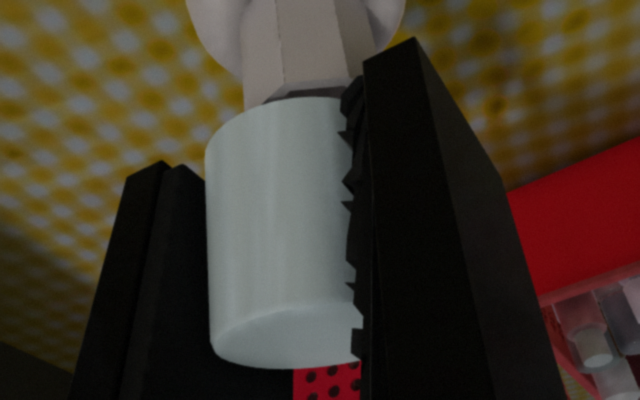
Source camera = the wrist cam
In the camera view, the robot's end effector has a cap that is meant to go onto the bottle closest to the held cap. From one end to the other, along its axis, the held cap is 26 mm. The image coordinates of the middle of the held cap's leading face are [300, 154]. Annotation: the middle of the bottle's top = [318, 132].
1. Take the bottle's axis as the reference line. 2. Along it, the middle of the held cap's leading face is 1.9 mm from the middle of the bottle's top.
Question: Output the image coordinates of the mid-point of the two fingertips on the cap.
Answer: [315, 183]

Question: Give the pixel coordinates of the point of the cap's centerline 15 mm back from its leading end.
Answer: [313, 255]

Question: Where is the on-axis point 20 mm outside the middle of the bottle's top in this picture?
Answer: [337, 259]

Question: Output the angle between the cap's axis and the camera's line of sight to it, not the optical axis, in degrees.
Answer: 57

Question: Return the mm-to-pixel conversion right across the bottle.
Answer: 7.4

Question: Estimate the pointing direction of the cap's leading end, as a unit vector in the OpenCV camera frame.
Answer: [-0.12, -0.87, 0.48]

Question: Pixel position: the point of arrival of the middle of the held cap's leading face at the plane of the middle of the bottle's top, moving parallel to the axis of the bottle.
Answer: [299, 144]

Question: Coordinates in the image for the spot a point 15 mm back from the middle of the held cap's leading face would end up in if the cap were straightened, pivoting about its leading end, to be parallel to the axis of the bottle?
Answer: [311, 247]

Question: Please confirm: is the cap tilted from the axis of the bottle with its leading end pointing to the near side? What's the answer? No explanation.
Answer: yes

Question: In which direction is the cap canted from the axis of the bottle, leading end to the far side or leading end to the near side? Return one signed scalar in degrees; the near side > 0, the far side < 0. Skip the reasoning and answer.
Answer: 8

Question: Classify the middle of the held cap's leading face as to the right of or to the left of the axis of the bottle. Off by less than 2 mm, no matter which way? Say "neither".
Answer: left

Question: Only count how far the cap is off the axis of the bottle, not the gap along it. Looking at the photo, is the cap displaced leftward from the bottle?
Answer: Yes

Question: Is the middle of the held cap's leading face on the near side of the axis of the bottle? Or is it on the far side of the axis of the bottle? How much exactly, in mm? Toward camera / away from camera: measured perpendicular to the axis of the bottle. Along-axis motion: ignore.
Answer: 1.8 mm to the far side

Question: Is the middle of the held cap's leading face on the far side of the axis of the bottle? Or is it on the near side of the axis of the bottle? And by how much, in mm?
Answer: 1.8 mm to the far side

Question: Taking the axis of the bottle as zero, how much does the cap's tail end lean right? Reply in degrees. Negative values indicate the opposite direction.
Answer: 0

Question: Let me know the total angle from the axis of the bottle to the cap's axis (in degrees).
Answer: 8
